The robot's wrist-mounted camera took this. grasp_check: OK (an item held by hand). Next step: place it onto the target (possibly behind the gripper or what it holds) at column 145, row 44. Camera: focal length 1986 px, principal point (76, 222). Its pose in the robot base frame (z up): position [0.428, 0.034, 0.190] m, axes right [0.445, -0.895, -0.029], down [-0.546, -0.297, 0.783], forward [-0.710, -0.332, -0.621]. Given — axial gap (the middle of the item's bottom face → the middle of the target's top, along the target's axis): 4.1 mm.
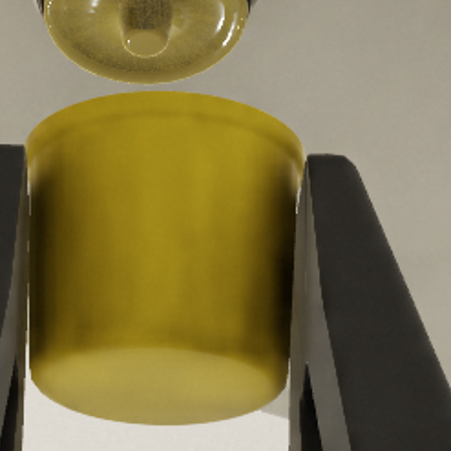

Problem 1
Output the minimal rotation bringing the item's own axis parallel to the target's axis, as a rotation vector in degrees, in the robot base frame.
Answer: [-6, 13, 0]
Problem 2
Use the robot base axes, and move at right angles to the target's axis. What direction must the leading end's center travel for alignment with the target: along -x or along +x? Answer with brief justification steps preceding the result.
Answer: Move right ≈ -1.5 mm, along [0.47, -0.88, 0.00]
Move farther from the camera ≈ -8.2 mm, along [-0.88, -0.47, 0.00]
x: -1.5 × 0.47 + -8.2 × -0.88 = 6.5 mm
Final answer: +x
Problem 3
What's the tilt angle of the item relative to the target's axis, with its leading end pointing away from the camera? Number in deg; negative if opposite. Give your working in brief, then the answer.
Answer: Leading end at (164, 156)
10 mm back along its center line: (160, 275)
If it were straight, that would be at (163, 258)
The difference has a component of 19.5 px farther from the camera
At about 8.07 px/mm, that's 19.5 / 8.07 = 2.4 mm
Its tail end leans asin(2.4 / 10) = 14° that way, so its leading end points closer to the camera
Final answer: -14
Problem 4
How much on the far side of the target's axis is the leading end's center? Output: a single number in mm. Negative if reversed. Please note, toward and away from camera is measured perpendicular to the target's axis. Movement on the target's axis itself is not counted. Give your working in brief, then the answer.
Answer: Leading end at (164, 156), target at (145, 44)
Gap along the axis ≈ 4.1 mm
Pushed straight on, it lands at (164, 116)
Its miss has a component of 71.7 px farther from the camera
Scale that way ≈ 8.78 px/mm
Offset = 71.7 / 8.78 = 8.2 mm
Final answer: 8.2
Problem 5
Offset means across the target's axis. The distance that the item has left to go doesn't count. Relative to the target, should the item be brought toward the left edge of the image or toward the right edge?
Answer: It should be brought toward the left edge.
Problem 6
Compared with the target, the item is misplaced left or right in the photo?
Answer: Right
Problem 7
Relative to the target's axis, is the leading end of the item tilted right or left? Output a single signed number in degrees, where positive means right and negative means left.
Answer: 1
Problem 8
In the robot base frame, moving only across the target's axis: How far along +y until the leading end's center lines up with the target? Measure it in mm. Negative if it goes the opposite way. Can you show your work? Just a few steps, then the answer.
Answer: Move right ≈ -1.5 mm, along [0.47, -0.88, 0.00]
Move farther from the camera ≈ -8.2 mm, along [-0.88, -0.47, 0.00]
y: -1.5 × -0.88 + -8.2 × -0.47 = 5.2 mm
Final answer: 5.2
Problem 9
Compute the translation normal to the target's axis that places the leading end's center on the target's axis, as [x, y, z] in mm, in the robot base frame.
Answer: [6.5, 5.1, 0.0]
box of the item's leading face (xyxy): [24, 89, 305, 215]
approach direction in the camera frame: [0.03, -0.78, 0.62]
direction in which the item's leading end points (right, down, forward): [0.04, -0.91, 0.41]
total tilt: 14°
